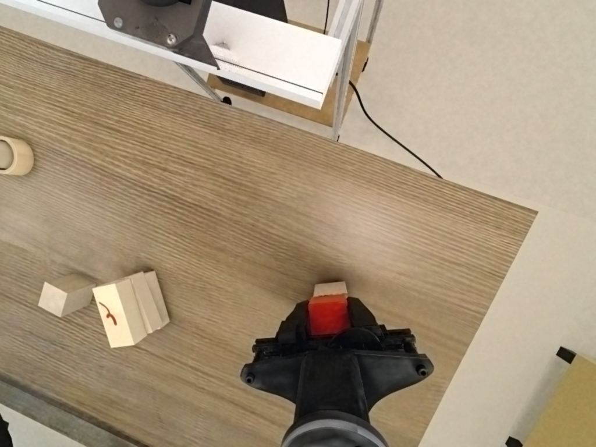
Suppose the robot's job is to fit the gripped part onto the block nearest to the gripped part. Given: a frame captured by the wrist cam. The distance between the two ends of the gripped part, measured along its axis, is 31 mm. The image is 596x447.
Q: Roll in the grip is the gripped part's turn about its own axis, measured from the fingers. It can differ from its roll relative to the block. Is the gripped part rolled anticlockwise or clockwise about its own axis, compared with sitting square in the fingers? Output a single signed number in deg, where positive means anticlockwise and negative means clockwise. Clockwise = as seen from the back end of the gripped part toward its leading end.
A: 0
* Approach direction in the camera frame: [0.12, -0.09, 0.99]
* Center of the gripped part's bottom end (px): (329, 312)
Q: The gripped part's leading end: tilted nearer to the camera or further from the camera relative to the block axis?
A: Further
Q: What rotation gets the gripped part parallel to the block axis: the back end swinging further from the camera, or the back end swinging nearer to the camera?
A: Further
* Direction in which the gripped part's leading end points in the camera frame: [0.15, 0.15, 0.98]
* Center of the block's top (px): (332, 309)
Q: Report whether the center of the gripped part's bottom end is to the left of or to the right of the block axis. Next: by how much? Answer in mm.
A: Left, 2.2 mm
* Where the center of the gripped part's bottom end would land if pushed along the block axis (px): (329, 309)
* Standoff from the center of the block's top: 4.8 mm
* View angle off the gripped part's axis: 13°
